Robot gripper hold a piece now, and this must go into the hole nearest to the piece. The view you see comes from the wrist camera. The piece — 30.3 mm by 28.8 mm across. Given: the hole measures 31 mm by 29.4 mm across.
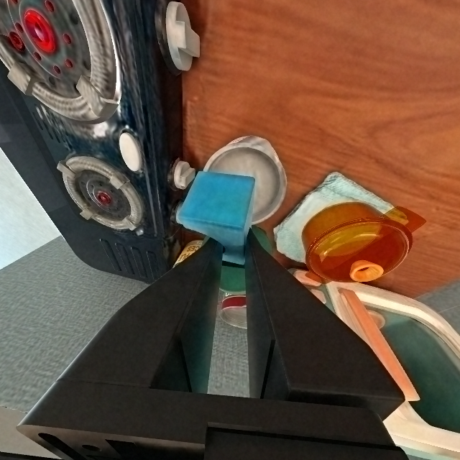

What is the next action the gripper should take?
Turn the piece 5° counterclockwise, as seen from its rear end. Move the piece 3.4 mm right. Then guide it straight in.
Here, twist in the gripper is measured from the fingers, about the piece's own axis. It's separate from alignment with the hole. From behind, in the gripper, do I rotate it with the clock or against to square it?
against
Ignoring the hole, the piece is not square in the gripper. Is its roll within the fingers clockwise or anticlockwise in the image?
Clockwise
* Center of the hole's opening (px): [235, 251]
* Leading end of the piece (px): [229, 244]
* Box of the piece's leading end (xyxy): [207, 226, 250, 265]
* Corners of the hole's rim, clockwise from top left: [222, 236], [252, 239], [250, 269], [216, 264]
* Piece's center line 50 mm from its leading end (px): [221, 210]
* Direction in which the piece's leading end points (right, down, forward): [0.09, 0.45, 0.89]
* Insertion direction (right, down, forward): [0.10, 0.47, 0.88]
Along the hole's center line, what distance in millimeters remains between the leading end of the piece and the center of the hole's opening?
Hard to tell from this far: about 15 to 31 mm. A closer look would settle it.
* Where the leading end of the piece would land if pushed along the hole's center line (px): [231, 252]
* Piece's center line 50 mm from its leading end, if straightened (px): [220, 209]
